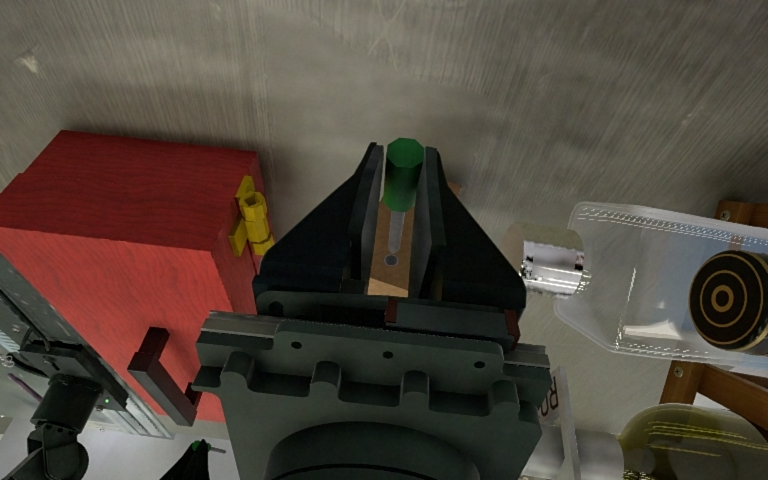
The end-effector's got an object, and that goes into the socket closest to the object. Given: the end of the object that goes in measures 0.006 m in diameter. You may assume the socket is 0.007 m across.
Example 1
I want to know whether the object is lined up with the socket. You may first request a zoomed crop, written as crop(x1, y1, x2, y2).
crop(330, 180, 440, 290)
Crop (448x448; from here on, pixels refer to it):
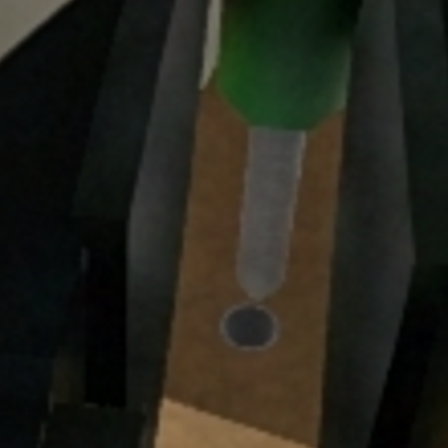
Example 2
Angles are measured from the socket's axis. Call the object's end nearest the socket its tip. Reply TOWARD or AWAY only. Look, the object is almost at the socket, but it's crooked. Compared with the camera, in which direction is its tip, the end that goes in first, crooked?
AWAY
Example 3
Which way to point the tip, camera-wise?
Toward the camera.
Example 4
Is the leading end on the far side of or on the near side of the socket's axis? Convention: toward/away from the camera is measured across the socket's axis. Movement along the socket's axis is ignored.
near side
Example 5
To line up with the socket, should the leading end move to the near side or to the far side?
far side
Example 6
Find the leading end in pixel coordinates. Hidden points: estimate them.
x=258, y=289
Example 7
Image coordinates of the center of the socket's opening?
x=249, y=326
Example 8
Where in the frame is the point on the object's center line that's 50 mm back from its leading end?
x=286, y=64
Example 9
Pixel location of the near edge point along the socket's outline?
x=247, y=347
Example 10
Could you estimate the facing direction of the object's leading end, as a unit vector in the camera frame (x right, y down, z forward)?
[-0.04, 0.48, 0.87]
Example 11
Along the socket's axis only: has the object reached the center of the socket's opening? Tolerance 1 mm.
no
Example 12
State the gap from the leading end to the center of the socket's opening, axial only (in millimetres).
16.9 mm
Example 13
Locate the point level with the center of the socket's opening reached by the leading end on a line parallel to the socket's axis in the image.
x=248, y=367
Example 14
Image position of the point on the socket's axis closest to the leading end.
x=259, y=248
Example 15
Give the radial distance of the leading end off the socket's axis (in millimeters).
6.7 mm
